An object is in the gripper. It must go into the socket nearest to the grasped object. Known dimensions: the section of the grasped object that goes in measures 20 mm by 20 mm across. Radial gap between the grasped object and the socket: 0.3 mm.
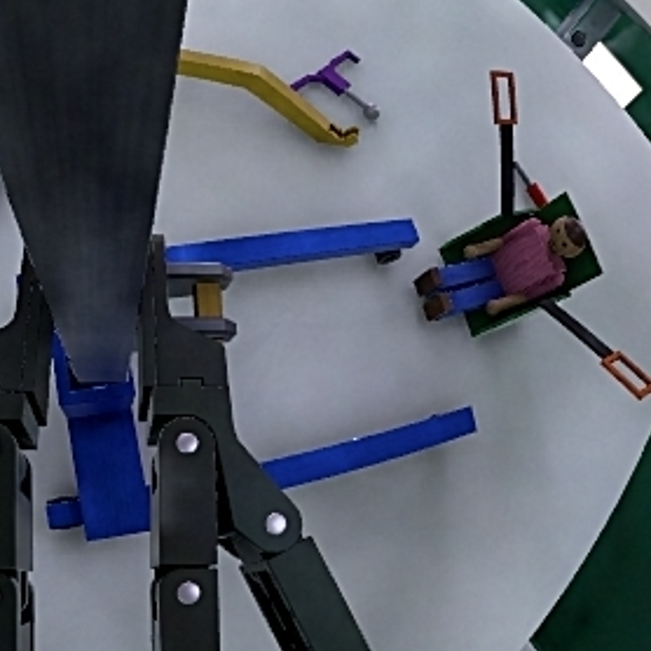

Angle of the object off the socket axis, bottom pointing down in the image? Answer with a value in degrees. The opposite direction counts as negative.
-1
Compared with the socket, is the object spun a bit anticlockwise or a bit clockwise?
clockwise
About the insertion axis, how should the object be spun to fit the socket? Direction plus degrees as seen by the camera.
CCW 9°
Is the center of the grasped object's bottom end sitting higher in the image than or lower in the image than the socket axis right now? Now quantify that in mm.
Lower, 1.1 mm
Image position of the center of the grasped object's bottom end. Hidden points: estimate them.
[102, 357]
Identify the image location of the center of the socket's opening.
[91, 363]
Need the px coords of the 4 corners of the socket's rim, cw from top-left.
[62, 342], [112, 334], [121, 383], [70, 391]
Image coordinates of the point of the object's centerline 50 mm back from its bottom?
[99, 322]
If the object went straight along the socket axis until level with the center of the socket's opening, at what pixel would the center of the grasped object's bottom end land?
[102, 365]
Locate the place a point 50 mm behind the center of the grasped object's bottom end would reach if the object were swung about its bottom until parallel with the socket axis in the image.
[100, 318]
